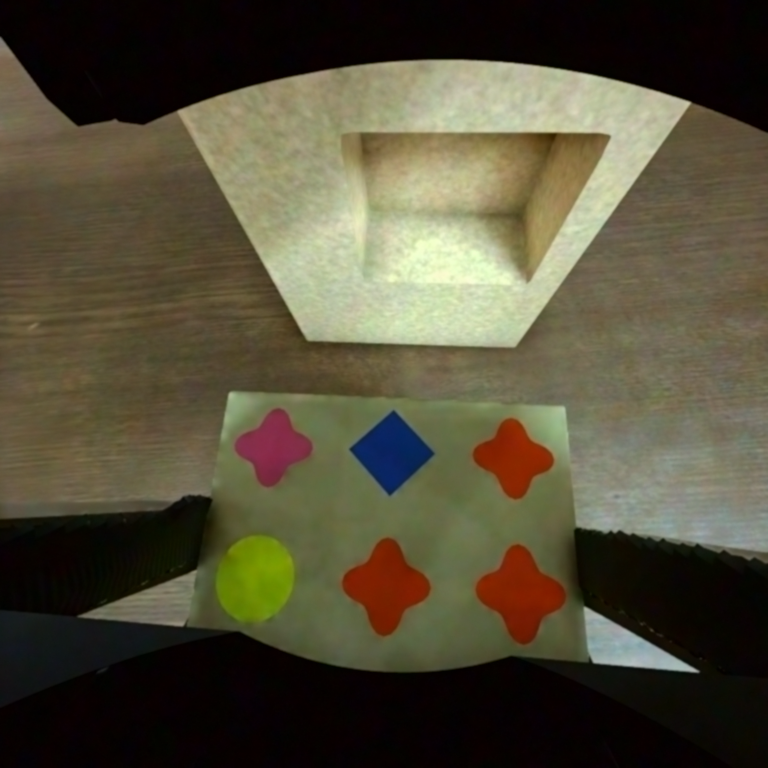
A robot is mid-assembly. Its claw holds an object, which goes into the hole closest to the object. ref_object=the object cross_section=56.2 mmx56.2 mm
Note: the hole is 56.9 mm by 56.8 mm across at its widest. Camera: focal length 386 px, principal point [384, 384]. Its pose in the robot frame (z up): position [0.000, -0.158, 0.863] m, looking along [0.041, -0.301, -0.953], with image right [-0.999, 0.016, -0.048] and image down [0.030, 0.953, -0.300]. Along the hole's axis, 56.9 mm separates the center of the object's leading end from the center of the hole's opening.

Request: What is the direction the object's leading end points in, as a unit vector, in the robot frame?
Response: [-0.07, -1.00, -0.01]

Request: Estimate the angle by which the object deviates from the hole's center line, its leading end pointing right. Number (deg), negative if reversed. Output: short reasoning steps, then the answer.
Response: Leading end at [394, 427]
30 mm back along its center line: [387, 569]
If it were straight, that would be at [388, 569]
The difference has a component of 0.3 px left
At about 4.8 px/mm, that's 0.3 / 4.8 = 0.1 mm
Its tail end leans asin(0.1 / 30) = 0° that way
Final answer: 0

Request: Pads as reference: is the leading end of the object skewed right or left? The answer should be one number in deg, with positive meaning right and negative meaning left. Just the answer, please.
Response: 0

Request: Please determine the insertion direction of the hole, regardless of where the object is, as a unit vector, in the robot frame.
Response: [-0.07, -1.00, 0.00]

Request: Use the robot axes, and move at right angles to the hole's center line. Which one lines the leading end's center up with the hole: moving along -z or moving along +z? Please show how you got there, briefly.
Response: Move right ≈ 14.2 mm, along [-1.00, 0.07, 0.05]
Move farther from the camera ≈ 2.1 mm, along [-0.05, 0.00, -1.00]
z: 14.2 × 0.05 + 2.1 × -1.0 = -1.4 mm
Final answer: -z

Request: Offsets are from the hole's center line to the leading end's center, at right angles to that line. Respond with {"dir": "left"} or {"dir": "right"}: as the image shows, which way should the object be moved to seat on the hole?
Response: {"dir": "right"}

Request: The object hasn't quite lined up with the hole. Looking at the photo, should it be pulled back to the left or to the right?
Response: It should be pulled back to the right.

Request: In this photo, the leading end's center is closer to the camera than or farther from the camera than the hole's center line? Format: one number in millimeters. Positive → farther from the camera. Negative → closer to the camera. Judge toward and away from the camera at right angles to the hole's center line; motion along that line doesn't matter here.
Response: -2.1

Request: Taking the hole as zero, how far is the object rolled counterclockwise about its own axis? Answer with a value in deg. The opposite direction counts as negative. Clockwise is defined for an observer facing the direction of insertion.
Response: -1

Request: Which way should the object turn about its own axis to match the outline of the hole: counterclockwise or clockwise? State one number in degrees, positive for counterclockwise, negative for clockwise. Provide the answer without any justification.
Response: 1

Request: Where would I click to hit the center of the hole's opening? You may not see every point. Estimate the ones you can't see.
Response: [455, 226]

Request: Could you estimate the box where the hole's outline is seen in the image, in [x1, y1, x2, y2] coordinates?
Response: [338, 131, 616, 285]

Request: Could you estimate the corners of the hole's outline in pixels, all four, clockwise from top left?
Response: [338, 131], [616, 132], [528, 285], [363, 281]

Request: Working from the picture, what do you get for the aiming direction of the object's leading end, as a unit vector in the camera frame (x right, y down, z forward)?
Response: [0.06, -0.95, 0.31]

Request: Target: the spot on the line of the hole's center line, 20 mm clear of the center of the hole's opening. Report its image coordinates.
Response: [455, 290]

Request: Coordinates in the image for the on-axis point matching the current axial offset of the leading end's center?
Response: [456, 430]

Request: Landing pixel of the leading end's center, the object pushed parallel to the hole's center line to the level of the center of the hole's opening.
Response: [404, 222]
